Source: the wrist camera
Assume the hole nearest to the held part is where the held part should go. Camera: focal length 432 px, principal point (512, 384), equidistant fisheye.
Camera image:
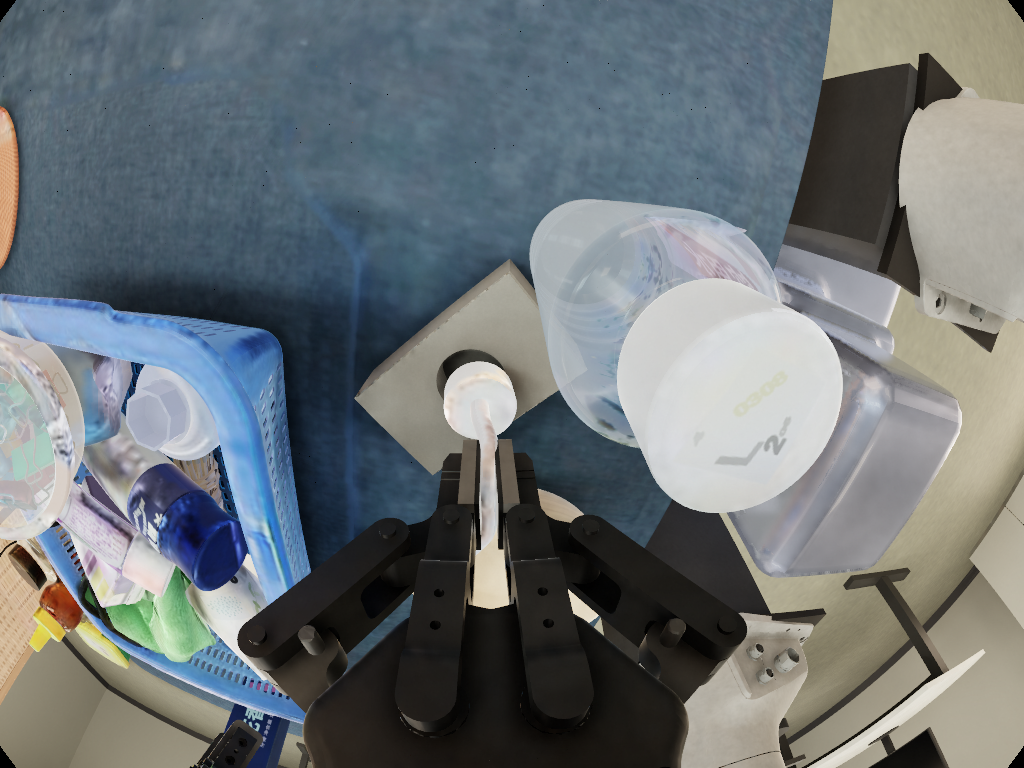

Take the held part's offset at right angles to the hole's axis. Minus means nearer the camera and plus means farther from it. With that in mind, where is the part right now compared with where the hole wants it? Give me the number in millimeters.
+2.7 mm
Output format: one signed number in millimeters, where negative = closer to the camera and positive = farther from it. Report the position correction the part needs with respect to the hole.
-2.7
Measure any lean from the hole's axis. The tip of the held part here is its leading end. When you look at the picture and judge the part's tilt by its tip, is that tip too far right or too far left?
The tip is too far left.
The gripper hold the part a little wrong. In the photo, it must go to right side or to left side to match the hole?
Left side
